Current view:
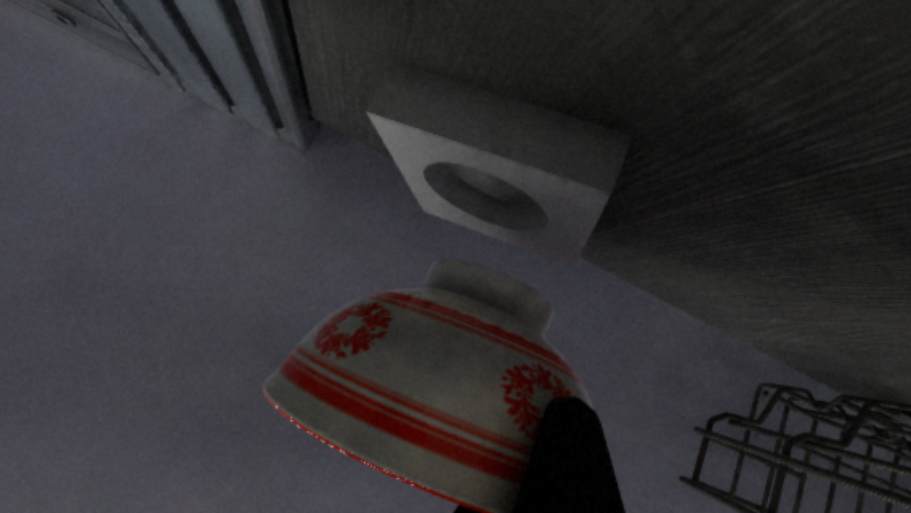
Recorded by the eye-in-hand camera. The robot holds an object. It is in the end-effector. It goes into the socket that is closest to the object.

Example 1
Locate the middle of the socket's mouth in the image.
(484, 200)

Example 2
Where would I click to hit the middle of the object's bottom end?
(492, 286)

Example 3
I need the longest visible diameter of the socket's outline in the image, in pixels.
134 px

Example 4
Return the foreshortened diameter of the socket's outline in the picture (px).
46 px

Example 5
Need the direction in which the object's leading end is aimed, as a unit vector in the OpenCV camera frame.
[0.37, -0.89, 0.28]

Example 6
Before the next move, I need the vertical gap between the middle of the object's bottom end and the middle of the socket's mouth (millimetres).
30.9 mm

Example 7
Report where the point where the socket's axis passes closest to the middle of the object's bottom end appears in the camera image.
(453, 270)

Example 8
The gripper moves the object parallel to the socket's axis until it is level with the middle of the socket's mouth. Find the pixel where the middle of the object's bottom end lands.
(522, 215)

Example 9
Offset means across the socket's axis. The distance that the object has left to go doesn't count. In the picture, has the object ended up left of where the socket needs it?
No

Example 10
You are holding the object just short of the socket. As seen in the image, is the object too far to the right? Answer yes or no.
Yes

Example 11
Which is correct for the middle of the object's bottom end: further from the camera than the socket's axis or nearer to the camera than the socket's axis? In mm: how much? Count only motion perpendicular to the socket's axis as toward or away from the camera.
nearer, 1.4 mm

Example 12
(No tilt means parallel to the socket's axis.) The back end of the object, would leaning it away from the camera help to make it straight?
Yes

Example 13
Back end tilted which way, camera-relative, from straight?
Toward the camera.
